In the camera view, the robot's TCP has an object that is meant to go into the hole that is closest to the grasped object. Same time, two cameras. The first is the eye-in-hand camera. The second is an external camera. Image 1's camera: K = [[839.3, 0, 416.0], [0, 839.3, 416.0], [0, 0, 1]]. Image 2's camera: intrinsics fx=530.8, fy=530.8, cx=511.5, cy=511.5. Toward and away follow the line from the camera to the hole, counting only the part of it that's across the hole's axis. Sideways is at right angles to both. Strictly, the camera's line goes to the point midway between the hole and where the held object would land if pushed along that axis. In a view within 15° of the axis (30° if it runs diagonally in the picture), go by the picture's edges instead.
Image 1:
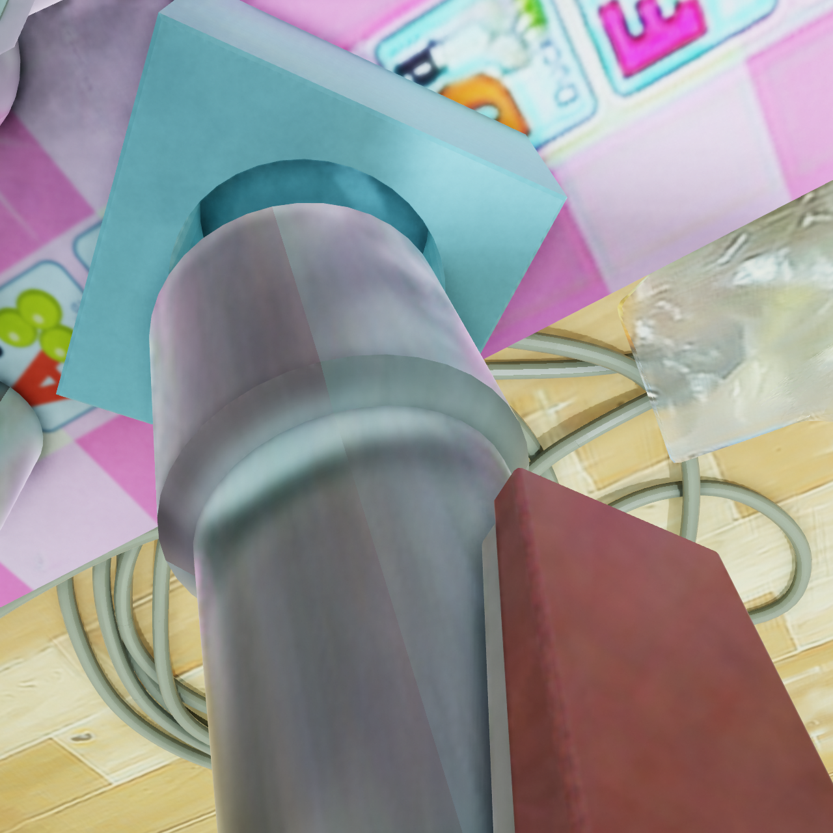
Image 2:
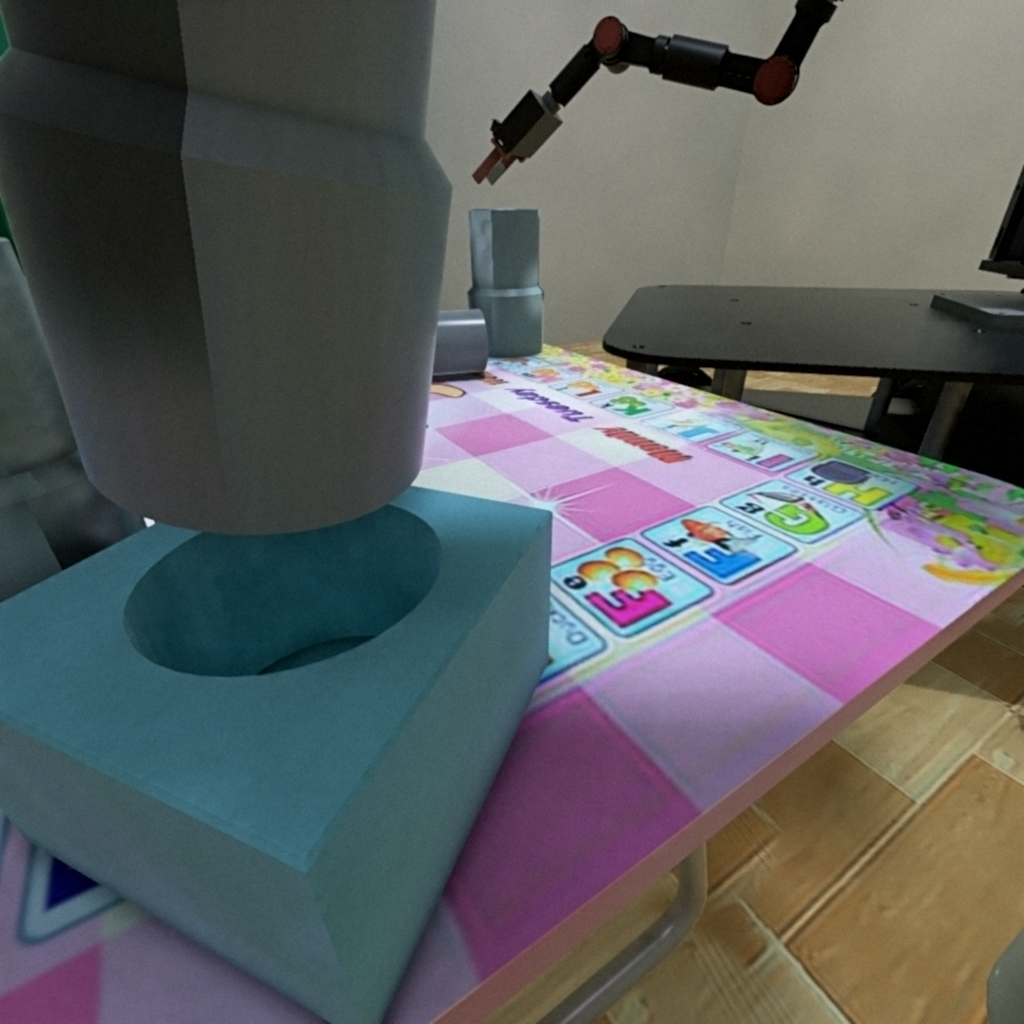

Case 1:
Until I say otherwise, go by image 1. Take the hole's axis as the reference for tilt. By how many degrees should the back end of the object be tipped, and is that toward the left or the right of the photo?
12°, toward the left.

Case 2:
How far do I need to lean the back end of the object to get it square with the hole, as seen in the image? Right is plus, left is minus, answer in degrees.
-12°

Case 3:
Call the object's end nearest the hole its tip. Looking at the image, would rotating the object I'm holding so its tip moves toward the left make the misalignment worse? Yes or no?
Yes

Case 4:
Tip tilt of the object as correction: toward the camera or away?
As correction, the tip should be tilted 4° away from the camera.

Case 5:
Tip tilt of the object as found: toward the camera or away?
As found, the tip is tilted 4° toward the camera.

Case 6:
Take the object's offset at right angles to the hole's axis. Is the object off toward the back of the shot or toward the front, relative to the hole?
Toward the front

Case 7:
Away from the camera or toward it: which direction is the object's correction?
Away from the camera.
